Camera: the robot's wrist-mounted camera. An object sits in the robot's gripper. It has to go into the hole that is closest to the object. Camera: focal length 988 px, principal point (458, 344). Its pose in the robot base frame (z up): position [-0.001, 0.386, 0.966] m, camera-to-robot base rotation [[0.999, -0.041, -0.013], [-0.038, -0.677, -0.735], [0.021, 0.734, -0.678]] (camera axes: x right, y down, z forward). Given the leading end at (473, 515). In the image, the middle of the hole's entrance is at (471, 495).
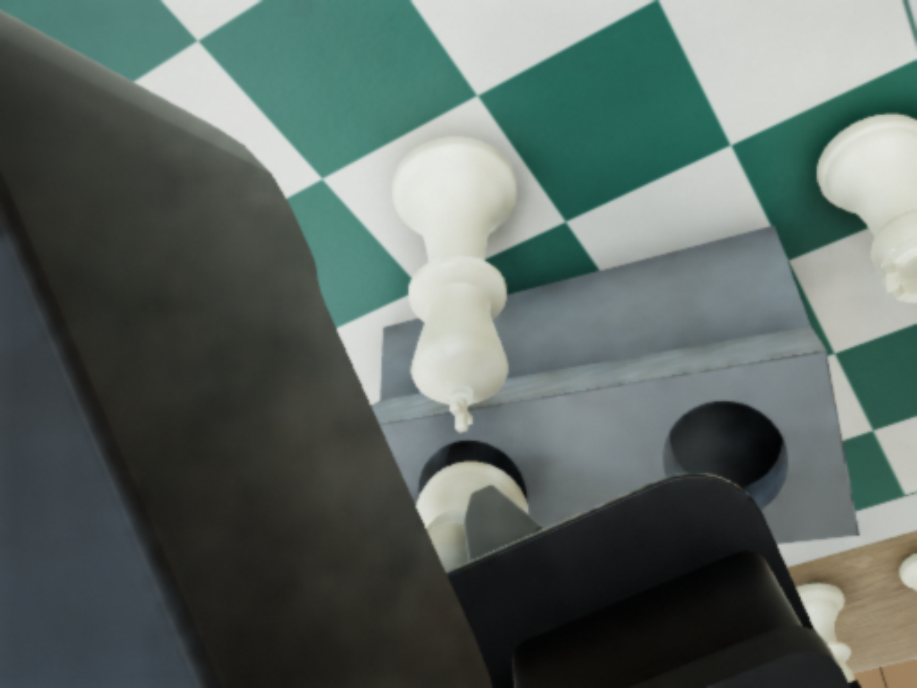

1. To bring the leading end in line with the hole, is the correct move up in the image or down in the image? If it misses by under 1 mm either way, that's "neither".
Up
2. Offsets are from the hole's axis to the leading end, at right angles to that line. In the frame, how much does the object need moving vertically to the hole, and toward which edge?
1 mm, toward the top edge
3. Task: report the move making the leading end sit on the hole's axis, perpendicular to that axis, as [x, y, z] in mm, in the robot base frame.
[-2.1, 0.8, -1.4]
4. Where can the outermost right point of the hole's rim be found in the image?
(526, 499)
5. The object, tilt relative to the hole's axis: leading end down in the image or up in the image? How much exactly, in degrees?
Down, 3°
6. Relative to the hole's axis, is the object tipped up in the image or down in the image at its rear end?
Up
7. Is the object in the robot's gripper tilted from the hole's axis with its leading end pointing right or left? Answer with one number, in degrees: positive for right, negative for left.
-8
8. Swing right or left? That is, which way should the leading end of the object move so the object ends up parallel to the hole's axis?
Right
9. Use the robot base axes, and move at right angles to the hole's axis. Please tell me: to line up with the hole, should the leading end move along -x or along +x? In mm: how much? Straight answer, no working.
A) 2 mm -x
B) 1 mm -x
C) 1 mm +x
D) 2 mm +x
A
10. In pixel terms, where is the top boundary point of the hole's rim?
(471, 440)
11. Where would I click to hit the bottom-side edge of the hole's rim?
(471, 549)
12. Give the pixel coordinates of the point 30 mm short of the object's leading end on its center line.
(451, 567)
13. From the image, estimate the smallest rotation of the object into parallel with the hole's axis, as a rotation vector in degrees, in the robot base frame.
[2, -6, 6]
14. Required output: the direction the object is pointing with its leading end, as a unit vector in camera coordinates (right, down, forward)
[0.12, -0.09, 0.99]
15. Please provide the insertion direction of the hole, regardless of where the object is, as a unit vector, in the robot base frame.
[0.26, -0.62, -0.74]
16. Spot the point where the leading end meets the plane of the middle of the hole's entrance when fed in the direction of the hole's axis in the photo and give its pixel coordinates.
(483, 503)
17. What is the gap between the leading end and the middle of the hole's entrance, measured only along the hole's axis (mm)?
8 mm
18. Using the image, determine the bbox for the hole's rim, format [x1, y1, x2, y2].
[418, 440, 526, 549]
